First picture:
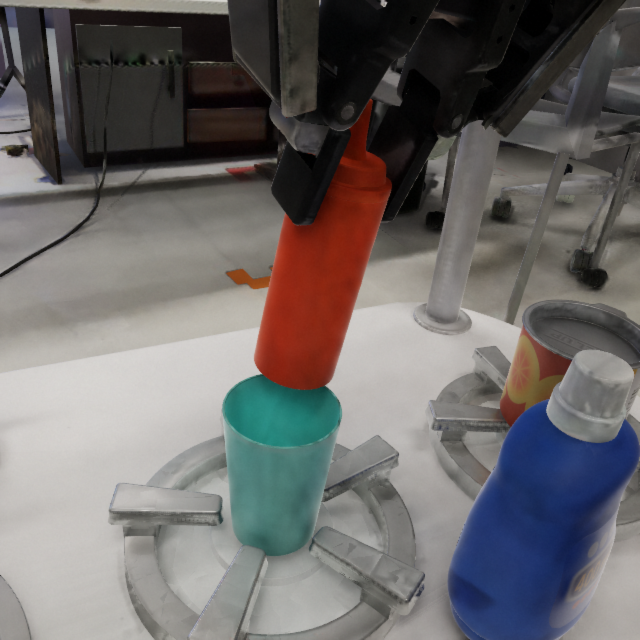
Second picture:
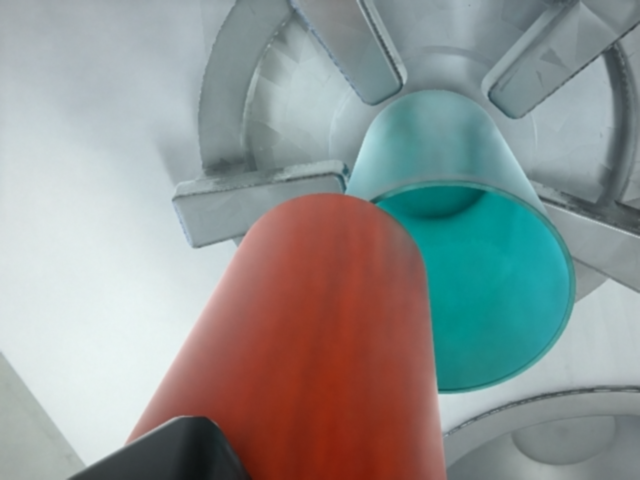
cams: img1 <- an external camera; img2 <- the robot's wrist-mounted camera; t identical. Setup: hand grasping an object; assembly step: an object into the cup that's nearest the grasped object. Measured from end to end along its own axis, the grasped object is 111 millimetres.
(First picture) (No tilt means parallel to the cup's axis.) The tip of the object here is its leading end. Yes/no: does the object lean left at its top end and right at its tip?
no
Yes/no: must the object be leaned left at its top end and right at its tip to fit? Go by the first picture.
yes
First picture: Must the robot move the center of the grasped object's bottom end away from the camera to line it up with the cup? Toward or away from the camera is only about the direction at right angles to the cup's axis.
No
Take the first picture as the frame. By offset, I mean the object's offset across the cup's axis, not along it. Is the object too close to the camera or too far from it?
Too far
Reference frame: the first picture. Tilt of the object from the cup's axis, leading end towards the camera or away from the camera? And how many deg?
0 degrees
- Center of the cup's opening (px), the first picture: [282, 407]
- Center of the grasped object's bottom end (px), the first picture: [294, 364]
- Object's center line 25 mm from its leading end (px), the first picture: [307, 314]
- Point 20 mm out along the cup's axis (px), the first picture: [285, 366]
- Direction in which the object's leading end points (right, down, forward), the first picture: [-0.23, 0.83, 0.50]
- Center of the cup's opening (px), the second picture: [442, 297]
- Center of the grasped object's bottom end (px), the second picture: [329, 285]
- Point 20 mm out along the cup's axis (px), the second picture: [447, 368]
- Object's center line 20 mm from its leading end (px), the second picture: [317, 343]
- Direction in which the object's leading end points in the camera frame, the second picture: [0.10, -0.37, 0.92]
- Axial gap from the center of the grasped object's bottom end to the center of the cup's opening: 6.5 mm
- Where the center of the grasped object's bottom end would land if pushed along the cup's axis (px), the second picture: [332, 266]
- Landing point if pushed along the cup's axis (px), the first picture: [293, 376]
